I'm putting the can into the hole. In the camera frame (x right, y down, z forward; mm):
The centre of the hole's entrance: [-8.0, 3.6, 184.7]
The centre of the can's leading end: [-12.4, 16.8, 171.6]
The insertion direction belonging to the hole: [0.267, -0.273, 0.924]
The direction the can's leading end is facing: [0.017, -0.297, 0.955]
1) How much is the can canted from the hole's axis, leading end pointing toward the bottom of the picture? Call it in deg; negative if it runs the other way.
-1
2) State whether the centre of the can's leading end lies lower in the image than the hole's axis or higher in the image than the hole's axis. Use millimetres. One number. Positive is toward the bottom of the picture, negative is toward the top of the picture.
9
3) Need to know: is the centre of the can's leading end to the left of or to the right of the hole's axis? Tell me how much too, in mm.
0 mm
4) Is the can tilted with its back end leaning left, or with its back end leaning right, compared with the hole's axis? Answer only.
Right
